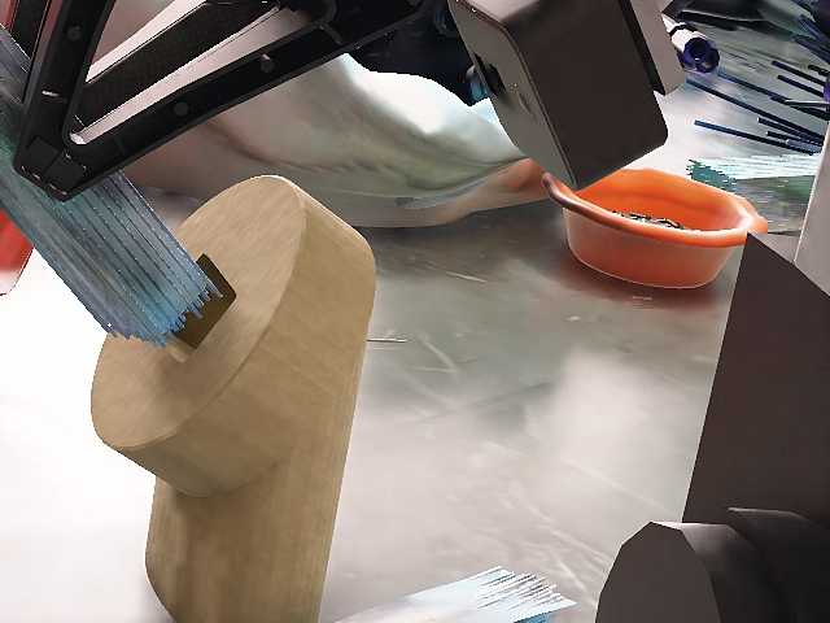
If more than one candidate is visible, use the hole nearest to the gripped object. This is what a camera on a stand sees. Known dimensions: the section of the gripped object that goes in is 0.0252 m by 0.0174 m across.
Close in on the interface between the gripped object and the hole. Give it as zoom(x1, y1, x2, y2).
zoom(0, 60, 450, 510)
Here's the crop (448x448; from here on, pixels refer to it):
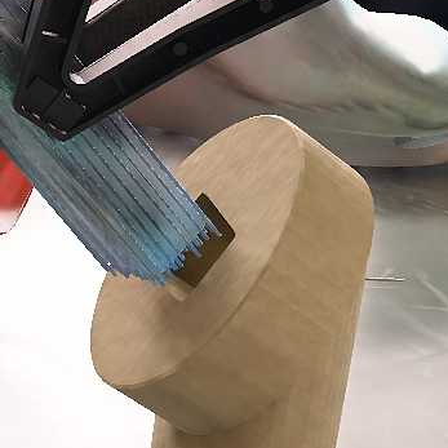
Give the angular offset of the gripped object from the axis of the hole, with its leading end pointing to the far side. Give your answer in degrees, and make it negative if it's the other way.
2
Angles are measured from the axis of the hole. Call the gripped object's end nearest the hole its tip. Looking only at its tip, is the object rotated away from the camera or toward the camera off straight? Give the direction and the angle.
Away from the camera, 2°
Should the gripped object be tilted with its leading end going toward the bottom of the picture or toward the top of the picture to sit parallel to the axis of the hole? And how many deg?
Up, 15 degrees
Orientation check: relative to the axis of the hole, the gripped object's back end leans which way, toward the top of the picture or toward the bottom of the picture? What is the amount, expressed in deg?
Up, 15 degrees
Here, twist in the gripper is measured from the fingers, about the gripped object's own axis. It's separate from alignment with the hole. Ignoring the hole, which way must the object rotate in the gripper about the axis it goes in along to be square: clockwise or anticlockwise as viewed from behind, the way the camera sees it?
clockwise
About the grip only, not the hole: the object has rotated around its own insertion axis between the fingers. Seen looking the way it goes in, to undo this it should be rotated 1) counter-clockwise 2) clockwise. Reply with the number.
2
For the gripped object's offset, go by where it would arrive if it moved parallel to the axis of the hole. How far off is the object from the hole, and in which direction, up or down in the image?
4.7 mm down
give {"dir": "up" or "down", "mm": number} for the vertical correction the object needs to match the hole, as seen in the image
{"dir": "up", "mm": 4.7}
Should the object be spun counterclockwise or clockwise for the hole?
Clockwise
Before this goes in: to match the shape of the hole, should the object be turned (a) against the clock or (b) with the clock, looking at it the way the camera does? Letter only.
b
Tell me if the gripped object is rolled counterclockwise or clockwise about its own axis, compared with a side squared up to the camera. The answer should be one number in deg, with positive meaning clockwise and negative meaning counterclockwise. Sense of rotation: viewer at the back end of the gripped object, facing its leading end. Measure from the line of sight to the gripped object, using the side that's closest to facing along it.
-19
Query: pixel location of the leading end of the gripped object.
(166, 256)
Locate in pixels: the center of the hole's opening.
(191, 247)
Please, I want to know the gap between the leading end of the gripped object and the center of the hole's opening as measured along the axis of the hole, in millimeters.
3.4 mm
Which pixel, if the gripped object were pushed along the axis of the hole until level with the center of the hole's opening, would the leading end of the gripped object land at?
(178, 264)
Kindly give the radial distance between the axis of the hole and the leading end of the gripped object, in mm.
4.7 mm
